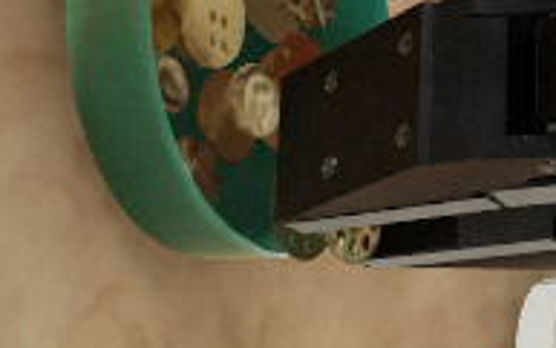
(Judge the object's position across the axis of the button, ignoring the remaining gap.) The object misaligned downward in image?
Yes
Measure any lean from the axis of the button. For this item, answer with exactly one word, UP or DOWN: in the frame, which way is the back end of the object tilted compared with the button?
DOWN
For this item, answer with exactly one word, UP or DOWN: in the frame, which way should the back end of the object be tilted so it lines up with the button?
UP
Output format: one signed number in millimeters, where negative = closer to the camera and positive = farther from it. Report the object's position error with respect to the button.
-9
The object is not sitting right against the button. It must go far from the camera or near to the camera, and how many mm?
Far from the camera, by 9 mm.
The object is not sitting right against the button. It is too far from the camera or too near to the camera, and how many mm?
Too near to the camera, by 9 mm.
